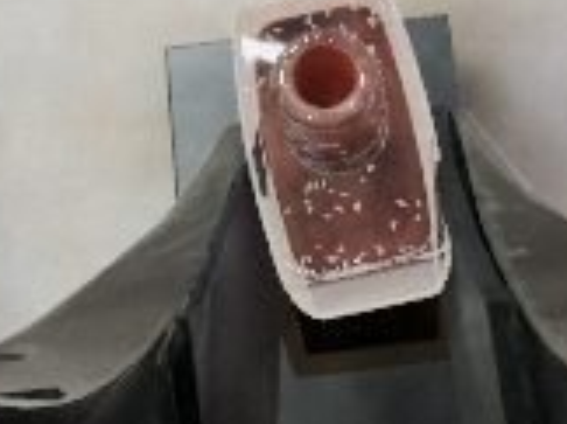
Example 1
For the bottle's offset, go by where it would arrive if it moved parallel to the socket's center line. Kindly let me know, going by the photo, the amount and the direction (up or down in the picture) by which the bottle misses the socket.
Up, 1.9 mm

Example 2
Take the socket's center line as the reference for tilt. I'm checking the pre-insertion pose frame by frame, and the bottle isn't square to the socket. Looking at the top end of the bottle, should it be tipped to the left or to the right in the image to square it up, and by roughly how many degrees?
To the right, about 3°

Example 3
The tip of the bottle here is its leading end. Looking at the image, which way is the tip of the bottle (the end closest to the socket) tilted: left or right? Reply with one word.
right

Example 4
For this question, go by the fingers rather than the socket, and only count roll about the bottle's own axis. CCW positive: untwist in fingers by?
-8°

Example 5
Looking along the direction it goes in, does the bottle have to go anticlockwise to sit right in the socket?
No

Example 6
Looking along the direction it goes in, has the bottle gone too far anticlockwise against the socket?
Yes

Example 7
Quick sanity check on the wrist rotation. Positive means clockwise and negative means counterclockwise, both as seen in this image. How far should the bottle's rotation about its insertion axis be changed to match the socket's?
5°

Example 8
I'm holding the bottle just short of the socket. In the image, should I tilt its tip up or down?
Up
